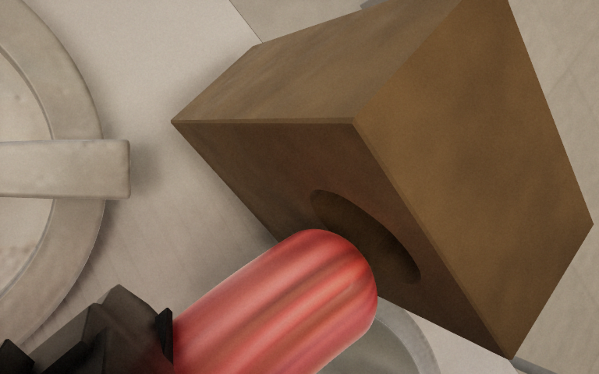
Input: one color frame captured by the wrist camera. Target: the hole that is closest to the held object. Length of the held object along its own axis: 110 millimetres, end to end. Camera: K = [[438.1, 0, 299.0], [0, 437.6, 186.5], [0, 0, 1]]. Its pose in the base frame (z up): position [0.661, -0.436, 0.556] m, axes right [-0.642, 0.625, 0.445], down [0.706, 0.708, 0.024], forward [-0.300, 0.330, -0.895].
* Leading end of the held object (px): (352, 248)
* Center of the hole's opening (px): (362, 237)
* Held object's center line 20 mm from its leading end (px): (291, 314)
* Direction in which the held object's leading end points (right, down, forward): [0.69, -0.65, 0.33]
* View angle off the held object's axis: 71°
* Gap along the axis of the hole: 3 mm
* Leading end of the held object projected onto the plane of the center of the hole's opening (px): (360, 239)
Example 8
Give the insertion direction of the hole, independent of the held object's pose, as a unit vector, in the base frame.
[-1.00, 0.00, 0.00]
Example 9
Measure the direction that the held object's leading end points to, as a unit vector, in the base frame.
[-1.00, 0.08, -0.01]
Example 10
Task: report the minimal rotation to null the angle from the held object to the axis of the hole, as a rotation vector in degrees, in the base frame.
[0, 0, 5]
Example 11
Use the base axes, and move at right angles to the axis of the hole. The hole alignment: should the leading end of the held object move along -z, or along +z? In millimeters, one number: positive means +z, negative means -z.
1
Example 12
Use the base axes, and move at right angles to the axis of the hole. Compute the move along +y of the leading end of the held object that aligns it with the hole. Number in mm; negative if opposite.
-1
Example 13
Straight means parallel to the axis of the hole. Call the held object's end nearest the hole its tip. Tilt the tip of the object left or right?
Left
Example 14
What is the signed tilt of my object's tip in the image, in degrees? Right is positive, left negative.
4°
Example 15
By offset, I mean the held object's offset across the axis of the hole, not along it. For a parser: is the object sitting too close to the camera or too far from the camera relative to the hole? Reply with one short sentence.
It is too far from the camera.
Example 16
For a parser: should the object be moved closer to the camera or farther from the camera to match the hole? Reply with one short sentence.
It should be moved closer to the camera.
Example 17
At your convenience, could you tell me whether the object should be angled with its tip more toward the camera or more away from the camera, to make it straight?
Toward
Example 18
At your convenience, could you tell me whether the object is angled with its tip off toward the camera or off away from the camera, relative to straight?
Away
